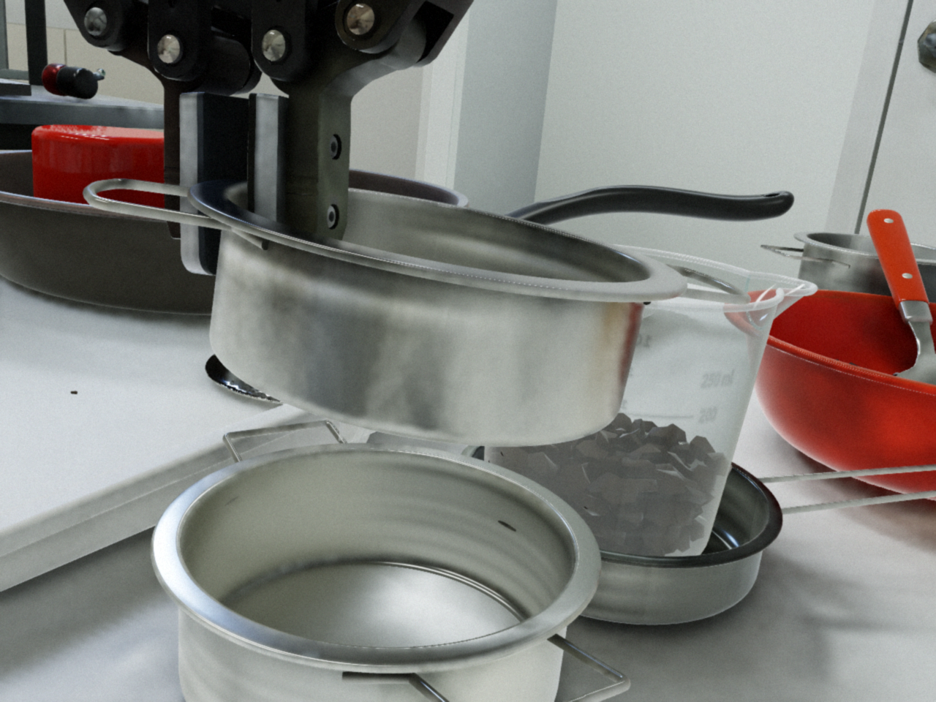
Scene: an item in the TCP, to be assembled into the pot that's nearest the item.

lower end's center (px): (417, 369)
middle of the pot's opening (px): (383, 527)
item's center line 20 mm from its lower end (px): (434, 276)
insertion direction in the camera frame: [-0.09, 0.95, 0.28]
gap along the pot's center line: 38.9 mm
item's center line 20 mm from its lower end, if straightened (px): (425, 275)
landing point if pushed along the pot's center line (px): (404, 535)
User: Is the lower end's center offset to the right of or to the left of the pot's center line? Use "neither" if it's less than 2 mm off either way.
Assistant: right
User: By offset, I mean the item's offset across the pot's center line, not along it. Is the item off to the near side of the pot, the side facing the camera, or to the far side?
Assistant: near
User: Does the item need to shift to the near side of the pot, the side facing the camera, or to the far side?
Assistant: far
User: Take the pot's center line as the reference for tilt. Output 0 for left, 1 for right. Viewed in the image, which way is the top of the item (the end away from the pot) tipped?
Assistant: 1
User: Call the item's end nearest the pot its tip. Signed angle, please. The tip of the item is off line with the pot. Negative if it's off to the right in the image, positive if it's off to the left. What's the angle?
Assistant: 5.4°
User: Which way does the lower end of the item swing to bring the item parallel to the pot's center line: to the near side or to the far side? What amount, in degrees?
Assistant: 1.2 degrees to the far side
